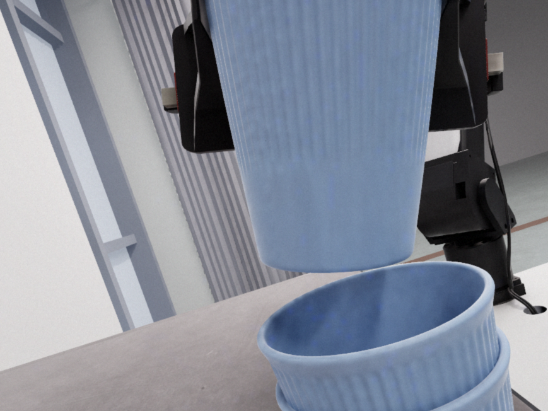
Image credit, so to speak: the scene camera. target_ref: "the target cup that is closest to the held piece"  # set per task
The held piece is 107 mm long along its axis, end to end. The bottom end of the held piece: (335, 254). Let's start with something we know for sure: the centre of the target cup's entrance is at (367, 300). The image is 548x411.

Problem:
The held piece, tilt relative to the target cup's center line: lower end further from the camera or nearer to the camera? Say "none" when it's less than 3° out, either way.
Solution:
none

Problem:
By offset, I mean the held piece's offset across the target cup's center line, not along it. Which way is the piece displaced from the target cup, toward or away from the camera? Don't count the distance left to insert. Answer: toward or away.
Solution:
away

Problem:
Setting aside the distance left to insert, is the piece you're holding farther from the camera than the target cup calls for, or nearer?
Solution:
Farther

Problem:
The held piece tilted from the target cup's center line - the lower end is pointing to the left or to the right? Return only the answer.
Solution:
Left

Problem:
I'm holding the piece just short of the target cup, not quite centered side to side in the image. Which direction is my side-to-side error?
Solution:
Leftward.

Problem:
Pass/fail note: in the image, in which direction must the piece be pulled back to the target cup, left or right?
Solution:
Right
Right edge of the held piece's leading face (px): (411, 250)
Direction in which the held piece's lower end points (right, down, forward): [0.07, 0.98, 0.18]
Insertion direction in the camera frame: [0.29, 0.95, 0.14]
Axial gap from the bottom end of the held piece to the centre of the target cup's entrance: 17.6 mm
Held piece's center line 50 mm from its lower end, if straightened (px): (296, 120)
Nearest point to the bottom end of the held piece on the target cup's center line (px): (354, 253)
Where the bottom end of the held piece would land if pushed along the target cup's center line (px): (348, 298)
